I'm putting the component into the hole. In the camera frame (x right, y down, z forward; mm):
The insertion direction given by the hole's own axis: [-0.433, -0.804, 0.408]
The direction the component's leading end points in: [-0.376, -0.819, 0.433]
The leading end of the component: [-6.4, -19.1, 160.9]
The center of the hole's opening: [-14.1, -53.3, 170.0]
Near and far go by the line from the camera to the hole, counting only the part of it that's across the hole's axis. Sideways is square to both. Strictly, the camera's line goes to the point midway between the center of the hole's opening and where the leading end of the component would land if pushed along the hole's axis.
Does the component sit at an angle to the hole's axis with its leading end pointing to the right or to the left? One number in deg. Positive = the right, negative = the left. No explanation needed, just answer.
+3

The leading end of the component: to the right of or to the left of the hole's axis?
Left

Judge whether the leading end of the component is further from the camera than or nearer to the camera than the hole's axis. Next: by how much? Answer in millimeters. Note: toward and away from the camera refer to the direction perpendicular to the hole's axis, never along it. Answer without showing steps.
Further, 4.8 mm

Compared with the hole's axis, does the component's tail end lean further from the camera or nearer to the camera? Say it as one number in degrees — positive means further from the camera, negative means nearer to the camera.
-2
